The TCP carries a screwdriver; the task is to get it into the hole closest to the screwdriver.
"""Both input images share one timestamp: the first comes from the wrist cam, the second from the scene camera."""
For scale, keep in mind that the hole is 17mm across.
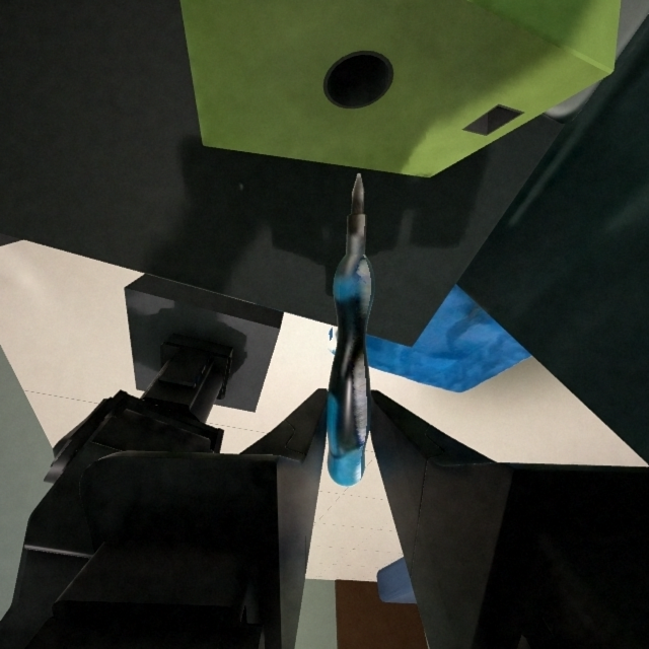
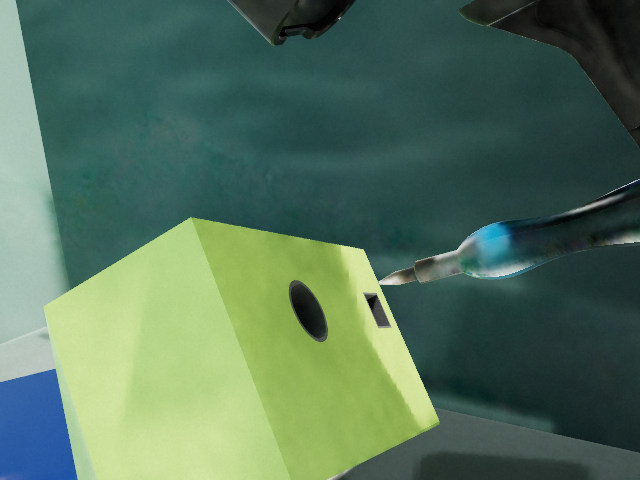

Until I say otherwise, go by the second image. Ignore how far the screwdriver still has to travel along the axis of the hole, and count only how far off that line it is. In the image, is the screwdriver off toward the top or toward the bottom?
Bottom
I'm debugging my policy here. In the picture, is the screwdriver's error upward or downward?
Downward
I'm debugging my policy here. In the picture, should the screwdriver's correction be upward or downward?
Upward
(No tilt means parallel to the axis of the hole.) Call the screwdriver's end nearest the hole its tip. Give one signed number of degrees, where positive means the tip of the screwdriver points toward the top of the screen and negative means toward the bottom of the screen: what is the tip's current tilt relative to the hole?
12
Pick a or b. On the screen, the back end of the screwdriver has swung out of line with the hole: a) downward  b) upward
a
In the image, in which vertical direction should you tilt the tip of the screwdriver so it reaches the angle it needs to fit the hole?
Down
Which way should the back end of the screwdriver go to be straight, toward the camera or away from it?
Away from the camera, by 2°.
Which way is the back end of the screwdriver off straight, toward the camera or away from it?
Toward the camera, by 2°.
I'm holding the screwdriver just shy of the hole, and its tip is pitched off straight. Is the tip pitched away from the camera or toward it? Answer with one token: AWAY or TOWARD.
AWAY
